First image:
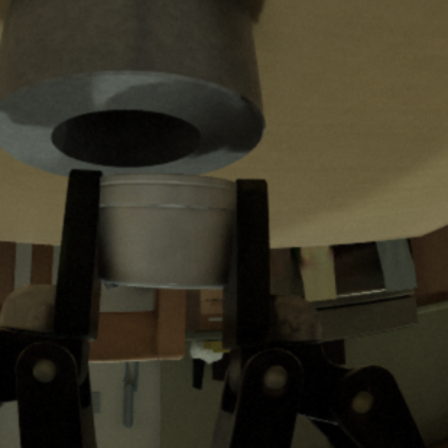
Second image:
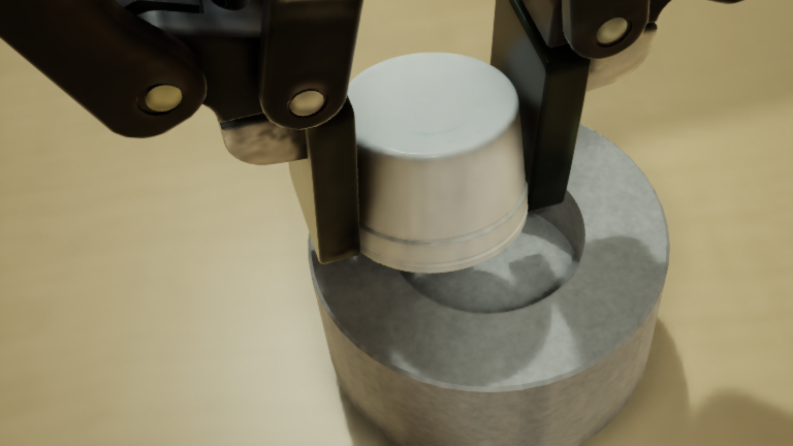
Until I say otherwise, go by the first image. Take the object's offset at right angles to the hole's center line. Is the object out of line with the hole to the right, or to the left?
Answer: right
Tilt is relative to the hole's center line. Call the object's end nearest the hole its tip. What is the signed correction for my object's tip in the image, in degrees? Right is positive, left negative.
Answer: -4°
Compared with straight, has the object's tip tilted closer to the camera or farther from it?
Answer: Closer to the camera.
